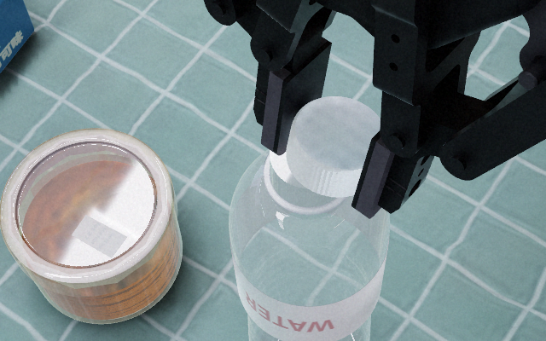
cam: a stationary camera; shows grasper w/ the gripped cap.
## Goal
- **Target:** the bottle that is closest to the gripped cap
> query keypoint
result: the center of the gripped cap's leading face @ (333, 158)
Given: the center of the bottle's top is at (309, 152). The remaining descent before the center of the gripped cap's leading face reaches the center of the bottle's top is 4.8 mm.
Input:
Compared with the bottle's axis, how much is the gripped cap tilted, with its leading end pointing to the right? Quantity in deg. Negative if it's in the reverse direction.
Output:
-7
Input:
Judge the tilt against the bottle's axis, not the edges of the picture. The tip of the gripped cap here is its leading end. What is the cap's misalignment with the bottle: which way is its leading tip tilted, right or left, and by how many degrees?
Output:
Left, 7 degrees
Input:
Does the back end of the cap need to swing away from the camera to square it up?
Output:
No
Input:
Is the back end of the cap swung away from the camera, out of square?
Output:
Yes
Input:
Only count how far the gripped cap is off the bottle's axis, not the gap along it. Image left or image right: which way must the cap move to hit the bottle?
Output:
Image left
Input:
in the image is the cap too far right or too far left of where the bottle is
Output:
too far right
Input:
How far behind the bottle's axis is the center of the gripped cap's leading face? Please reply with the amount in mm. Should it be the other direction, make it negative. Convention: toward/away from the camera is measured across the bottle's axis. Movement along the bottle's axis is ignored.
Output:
-4.6
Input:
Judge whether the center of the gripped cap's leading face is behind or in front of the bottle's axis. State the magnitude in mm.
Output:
4.6 mm in front
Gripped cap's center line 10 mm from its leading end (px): (338, 139)
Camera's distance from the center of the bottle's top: 32.4 cm
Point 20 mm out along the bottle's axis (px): (308, 120)
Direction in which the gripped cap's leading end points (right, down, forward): [-0.10, 0.58, 0.81]
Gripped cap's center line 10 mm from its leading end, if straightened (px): (334, 142)
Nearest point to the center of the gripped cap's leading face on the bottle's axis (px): (309, 145)
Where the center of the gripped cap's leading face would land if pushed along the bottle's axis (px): (333, 165)
